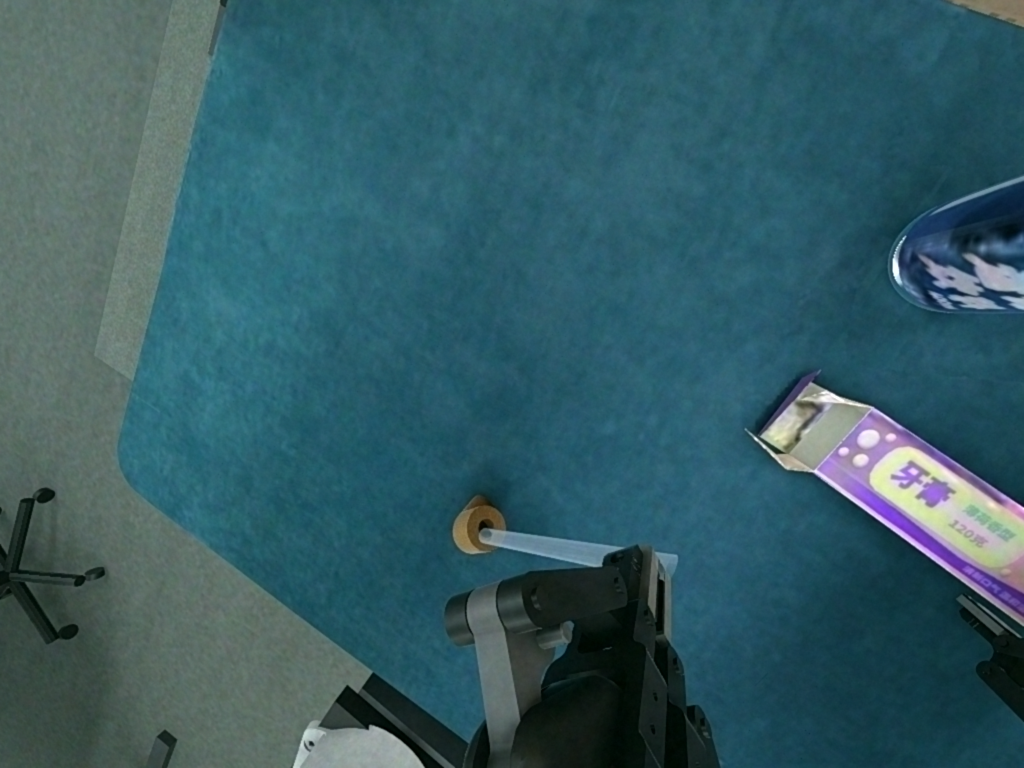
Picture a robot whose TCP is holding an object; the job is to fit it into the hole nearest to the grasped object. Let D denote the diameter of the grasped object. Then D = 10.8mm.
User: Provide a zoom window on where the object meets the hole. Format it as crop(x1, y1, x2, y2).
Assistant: crop(440, 500, 540, 600)
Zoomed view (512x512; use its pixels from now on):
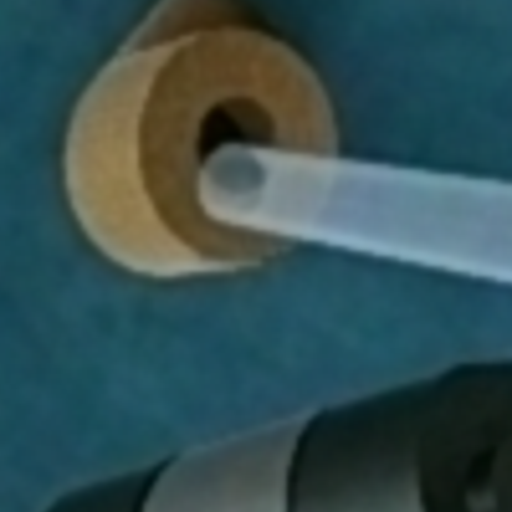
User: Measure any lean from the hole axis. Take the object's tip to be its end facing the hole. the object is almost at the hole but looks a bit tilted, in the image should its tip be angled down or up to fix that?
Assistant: its tip should be angled down.
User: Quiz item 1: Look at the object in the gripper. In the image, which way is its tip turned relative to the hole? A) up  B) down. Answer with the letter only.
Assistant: A
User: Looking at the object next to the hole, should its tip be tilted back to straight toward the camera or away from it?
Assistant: Its tip should be tilted back toward the camera.
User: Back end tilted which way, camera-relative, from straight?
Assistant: Toward the camera.
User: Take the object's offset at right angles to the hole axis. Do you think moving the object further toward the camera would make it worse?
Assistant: Yes
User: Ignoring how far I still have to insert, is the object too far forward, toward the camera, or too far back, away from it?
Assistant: It's too far forward.
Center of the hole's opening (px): (238, 144)
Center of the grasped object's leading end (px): (231, 183)
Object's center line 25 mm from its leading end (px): (306, 196)
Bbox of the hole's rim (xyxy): [196, 95, 279, 193]
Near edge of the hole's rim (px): (197, 151)
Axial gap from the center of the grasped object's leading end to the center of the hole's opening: 10.1 mm
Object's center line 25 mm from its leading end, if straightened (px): (311, 168)
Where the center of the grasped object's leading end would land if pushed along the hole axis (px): (202, 188)
